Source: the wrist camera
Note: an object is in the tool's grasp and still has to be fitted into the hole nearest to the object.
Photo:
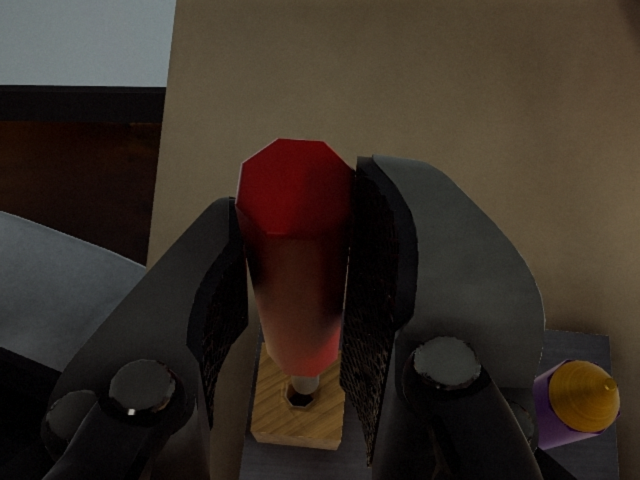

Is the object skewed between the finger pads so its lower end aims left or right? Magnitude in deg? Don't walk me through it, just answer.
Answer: right, 1°
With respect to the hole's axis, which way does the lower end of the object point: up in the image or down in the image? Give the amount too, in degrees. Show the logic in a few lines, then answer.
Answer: Lower end at (305, 381)
50 mm back along its center line: (303, 330)
If it were straight, that would be at (304, 343)
The difference has a component of 12.9 px up in the image
At about 3.99 px/mm, that's 12.9 / 3.99 = 3.2 mm
Its top leans asin(3.2 / 50) = 4° that way, so its lower end points down in the image
=> down, 4°
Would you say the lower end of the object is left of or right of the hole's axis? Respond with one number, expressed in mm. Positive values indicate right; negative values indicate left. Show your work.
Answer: Lower end at (305, 381), hole at (300, 390)
Gap along the axis ≈ 14.9 mm
Pushed straight in, it lands at (305, 389)
Its miss has a component of 5.2 px right
Scale that way ≈ 2.99 px/mm
Offset = 5.2 / 2.99 = 1.7 mm
=> 1.7
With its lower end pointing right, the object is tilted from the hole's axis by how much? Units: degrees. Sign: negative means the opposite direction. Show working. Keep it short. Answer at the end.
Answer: Lower end at (305, 381)
50 mm back along its center line: (303, 330)
If it were straight, that would be at (304, 343)
The difference has a component of 2.0 px left
At about 4.07 px/mm, that's 2.0 / 4.07 = 0.5 mm
Its top leans asin(0.5 / 50) = 1° that way, so its lower end points right
=> 1
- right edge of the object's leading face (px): (319, 381)
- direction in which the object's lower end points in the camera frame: [-0.01, 0.44, 0.90]
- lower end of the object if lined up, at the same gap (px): (299, 381)
